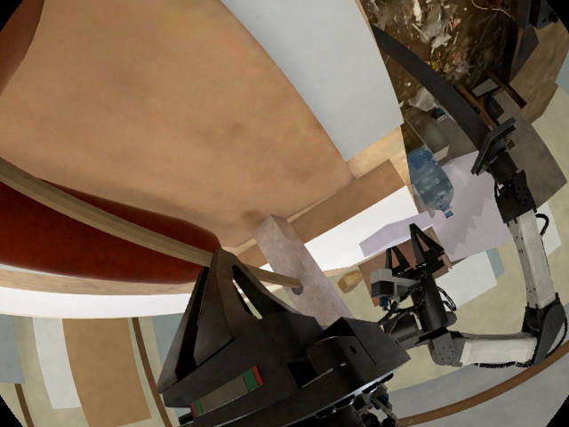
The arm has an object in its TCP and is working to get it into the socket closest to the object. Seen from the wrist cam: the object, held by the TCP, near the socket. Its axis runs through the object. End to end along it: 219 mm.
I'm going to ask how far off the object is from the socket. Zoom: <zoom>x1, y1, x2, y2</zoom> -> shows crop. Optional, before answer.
<zoom>260, 220, 360, 320</zoom>
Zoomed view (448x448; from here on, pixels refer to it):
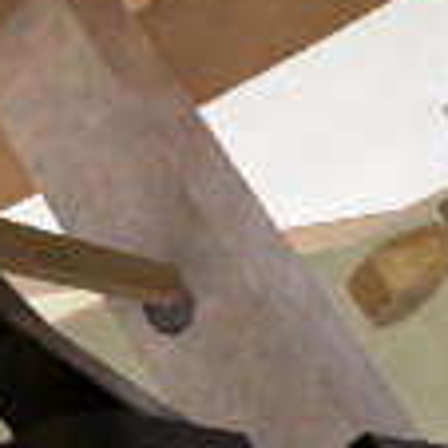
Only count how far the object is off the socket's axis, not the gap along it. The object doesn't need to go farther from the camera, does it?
Yes, it does.
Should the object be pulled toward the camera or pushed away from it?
pushed
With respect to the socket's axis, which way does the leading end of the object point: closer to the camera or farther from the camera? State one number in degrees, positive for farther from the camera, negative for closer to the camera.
-1
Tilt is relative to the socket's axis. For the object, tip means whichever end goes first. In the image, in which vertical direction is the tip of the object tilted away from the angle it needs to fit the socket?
Down
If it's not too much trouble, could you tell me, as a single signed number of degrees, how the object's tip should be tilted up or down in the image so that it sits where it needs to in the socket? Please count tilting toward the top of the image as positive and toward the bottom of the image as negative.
+13°
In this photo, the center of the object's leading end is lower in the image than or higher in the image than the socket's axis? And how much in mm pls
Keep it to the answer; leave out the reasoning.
higher, 4.4 mm
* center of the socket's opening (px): [168, 306]
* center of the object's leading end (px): [164, 285]
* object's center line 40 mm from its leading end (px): [34, 253]
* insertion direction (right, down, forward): [0.54, 0.17, 0.82]
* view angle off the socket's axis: 30°
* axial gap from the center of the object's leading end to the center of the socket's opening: 10.6 mm
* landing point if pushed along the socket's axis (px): [190, 280]
